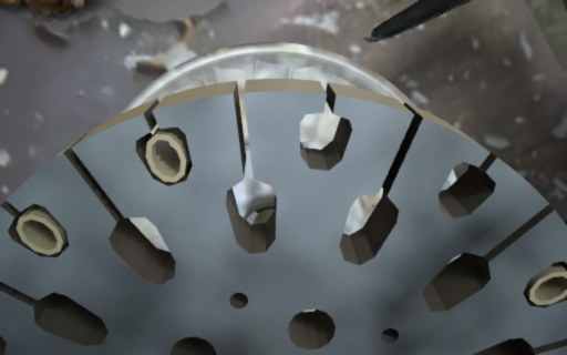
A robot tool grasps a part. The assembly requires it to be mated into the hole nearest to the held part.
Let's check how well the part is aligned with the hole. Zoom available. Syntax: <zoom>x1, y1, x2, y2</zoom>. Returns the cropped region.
<zoom>170, 100, 360, 290</zoom>
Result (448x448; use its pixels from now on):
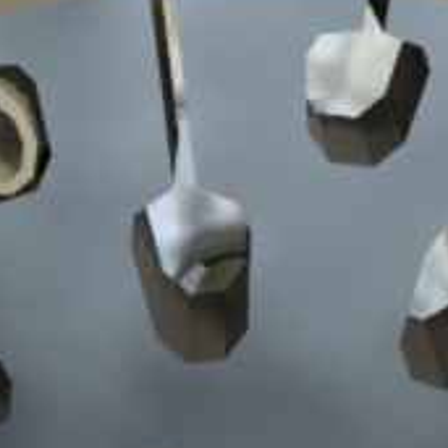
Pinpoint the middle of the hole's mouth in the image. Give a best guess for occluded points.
(240, 329)
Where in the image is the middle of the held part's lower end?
(238, 299)
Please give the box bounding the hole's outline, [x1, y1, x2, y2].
[153, 244, 326, 413]
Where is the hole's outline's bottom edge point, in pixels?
(240, 413)
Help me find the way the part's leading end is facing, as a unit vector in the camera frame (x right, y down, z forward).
[-0.03, -0.33, 0.94]
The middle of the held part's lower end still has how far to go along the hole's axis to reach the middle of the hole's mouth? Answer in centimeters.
Unclear when looking along the axis: probably 0.00 to 0.50 cm. A side view would help.
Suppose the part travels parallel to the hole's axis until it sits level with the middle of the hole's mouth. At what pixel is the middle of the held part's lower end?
(238, 295)
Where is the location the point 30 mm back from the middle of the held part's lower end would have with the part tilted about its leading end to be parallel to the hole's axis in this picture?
(240, 358)
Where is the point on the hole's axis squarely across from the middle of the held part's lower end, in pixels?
(240, 334)
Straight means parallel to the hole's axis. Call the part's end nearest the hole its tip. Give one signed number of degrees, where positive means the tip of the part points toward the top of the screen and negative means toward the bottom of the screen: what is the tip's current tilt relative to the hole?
11
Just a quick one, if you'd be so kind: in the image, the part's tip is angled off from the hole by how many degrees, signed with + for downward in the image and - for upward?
-11°
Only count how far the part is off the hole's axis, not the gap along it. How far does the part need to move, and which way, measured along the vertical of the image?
5.1 mm toward the bottom
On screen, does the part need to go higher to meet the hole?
No
